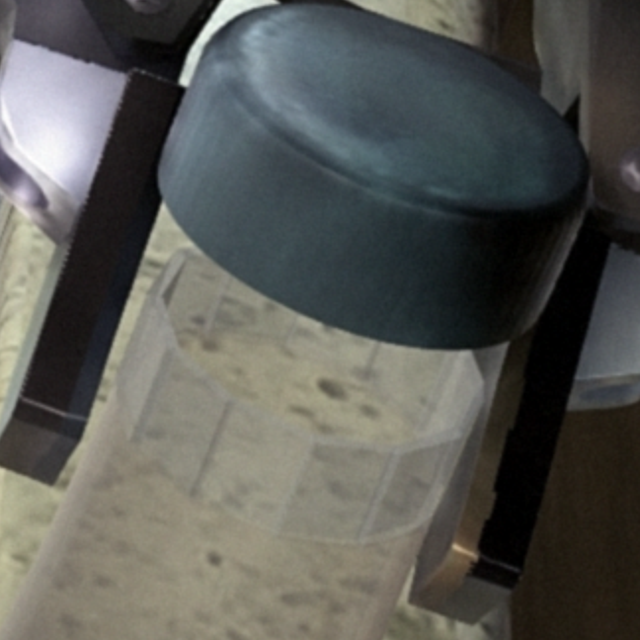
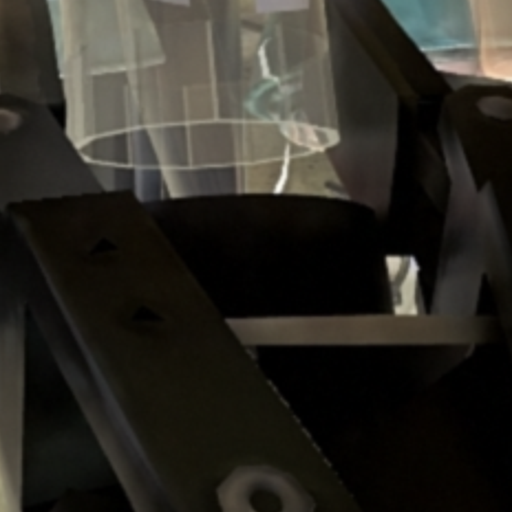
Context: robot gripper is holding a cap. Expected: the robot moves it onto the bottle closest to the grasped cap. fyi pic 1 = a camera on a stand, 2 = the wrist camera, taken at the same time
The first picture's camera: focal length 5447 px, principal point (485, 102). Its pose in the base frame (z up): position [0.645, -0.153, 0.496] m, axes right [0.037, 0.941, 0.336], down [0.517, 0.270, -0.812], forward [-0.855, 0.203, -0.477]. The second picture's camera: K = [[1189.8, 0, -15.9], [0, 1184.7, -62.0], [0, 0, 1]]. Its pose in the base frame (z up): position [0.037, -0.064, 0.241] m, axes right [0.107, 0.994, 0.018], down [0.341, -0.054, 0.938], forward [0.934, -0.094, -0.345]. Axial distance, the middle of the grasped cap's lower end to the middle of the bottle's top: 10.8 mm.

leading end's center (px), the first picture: (350, 235)
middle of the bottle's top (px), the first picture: (318, 341)
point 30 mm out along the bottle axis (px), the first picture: (418, 96)
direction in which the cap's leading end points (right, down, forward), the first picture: [-0.35, 0.84, 0.41]
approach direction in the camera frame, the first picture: [-0.34, 0.81, 0.48]
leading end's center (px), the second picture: (208, 228)
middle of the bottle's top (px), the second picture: (201, 146)
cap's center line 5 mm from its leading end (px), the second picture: (212, 269)
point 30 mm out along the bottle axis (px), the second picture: (221, 391)
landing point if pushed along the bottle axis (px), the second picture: (201, 141)
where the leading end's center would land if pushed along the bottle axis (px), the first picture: (315, 322)

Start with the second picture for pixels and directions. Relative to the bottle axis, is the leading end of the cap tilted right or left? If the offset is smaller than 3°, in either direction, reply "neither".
neither

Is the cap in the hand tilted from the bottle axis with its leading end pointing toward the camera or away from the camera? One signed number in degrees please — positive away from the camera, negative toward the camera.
4

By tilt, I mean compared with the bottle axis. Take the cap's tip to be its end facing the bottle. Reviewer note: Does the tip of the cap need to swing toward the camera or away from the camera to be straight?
The tip needs to swing 4° toward the camera.

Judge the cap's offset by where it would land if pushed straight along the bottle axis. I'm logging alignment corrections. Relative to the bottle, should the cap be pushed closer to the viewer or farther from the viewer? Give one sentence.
It should be pushed farther from the viewer.

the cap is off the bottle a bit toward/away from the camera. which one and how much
toward, 3 mm

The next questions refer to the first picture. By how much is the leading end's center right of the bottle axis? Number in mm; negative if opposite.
-1

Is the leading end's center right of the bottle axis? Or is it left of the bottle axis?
left
